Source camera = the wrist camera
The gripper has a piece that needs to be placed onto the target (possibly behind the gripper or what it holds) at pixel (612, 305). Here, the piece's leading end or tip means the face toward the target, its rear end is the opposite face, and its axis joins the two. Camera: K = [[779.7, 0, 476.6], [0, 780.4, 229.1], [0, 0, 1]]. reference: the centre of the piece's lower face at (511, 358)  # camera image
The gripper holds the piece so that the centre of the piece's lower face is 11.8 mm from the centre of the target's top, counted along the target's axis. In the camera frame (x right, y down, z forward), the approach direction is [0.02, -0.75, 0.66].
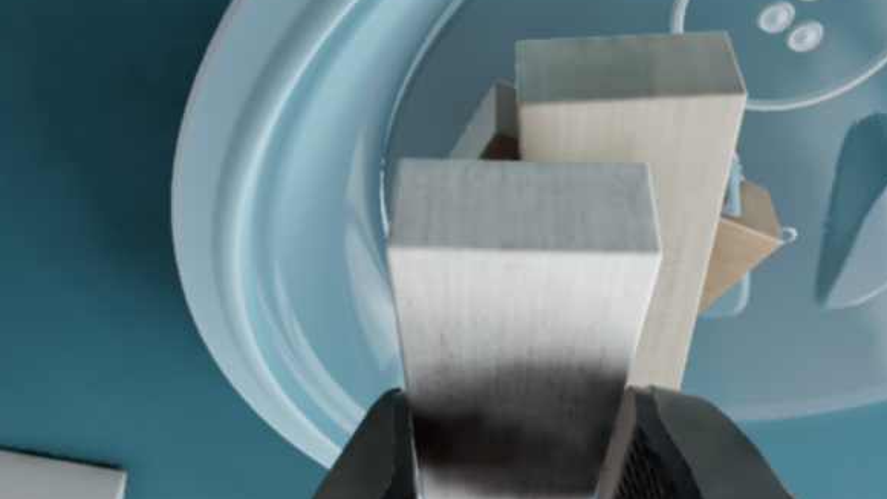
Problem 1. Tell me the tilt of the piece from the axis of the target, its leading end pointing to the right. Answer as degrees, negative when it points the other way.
1

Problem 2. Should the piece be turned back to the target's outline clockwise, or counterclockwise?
counterclockwise

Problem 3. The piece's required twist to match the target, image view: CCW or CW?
CCW

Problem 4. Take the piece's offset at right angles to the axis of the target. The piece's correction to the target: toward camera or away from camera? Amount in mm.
Away from camera, 3.2 mm.

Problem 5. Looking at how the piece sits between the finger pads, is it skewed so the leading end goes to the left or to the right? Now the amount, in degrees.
0 deg

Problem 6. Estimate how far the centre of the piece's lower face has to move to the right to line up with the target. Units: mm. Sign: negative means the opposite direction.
17.4

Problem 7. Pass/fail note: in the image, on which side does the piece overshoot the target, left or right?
Left

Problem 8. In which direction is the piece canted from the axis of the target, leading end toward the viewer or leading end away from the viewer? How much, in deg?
Toward, 1 deg
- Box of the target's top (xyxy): [514, 94, 750, 429]
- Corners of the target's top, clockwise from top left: (514, 105), (750, 94), (672, 427), (531, 429)
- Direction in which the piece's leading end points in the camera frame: [0.03, -0.76, 0.65]
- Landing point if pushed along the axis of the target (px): (511, 299)
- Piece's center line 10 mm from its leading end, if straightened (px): (512, 414)
